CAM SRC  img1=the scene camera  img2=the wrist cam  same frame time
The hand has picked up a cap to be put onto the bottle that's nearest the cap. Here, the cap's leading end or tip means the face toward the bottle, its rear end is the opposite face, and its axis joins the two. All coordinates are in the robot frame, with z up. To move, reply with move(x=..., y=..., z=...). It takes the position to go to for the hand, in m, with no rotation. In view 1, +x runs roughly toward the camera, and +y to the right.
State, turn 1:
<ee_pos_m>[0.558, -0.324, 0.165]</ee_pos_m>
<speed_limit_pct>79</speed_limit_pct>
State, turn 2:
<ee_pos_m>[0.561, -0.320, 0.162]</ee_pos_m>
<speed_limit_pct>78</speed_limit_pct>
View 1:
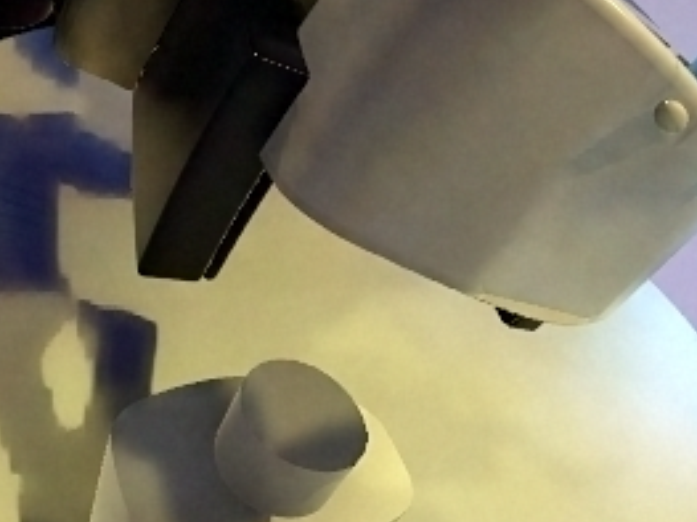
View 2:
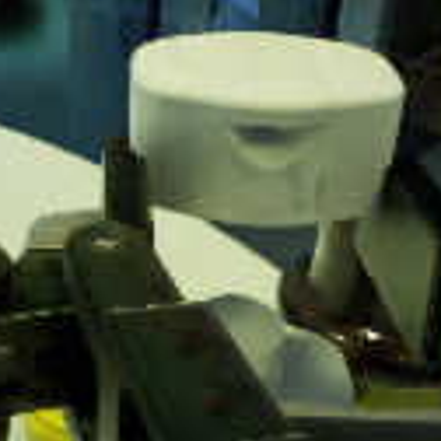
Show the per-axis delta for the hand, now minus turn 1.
[0.003, 0.004, -0.003]
